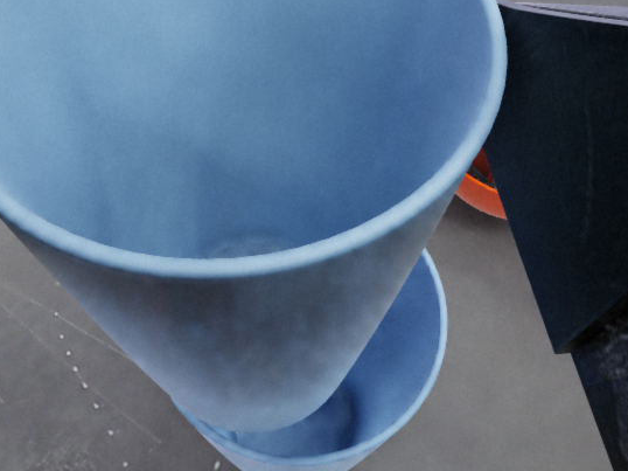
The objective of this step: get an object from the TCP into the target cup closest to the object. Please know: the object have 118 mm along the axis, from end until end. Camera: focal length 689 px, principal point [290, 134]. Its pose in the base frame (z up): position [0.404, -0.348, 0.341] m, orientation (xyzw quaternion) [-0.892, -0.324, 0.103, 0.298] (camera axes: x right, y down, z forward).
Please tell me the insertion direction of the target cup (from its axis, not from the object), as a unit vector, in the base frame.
[0.00, 0.00, -1.00]

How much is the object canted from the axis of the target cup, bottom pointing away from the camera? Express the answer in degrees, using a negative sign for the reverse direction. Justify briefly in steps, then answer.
Bottom at [254, 328]
50 mm back along its center line: [245, 243]
If it were straight, that would be at [246, 243]
The difference has a component of 0.0 px nearer to the camera
At about 4.08 px/mm, that's 0.0 / 4.08 = 0.0 mm
Its back end leans asin(0.0 / 50) = 0° that way
So: 0

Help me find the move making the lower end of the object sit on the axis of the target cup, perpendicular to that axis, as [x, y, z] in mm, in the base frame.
[4.0, 14.2, 0.0]

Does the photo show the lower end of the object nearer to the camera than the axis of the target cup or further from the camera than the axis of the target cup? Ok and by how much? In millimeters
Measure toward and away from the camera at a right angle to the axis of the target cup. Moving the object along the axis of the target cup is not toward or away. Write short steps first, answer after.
Bottom at [254, 328], target cup at [297, 302]
Gap along the axis ≈ 1.7 mm
Pushed straight in, it lands at [254, 330]
Its miss has a component of 27.0 px nearer to the camera
Scale that way ≈ 3.39 px/mm
Offset = 27.0 / 3.39 = 8.0 mm
So: nearer, 8.0 mm

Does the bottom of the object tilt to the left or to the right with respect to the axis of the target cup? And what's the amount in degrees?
0 deg

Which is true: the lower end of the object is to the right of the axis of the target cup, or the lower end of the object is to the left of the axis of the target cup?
left

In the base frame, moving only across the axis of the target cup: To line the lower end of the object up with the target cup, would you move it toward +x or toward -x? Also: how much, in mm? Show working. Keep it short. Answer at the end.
Move to the right ≈ 12.5 mm, along [0.75, 0.66, 0.00]
Move further from the camera ≈ 8.0 mm, along [-0.66, 0.75, 0.00]
x: 12.5 × 0.75 + 8.0 × -0.66 = 4.1 mm
So: +x, 4.1 mm
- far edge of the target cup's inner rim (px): [292, 182]
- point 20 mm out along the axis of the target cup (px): [299, 272]
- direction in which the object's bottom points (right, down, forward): [-0.01, 0.60, 0.80]
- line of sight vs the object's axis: 21 deg
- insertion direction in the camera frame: [-0.01, 0.60, 0.80]
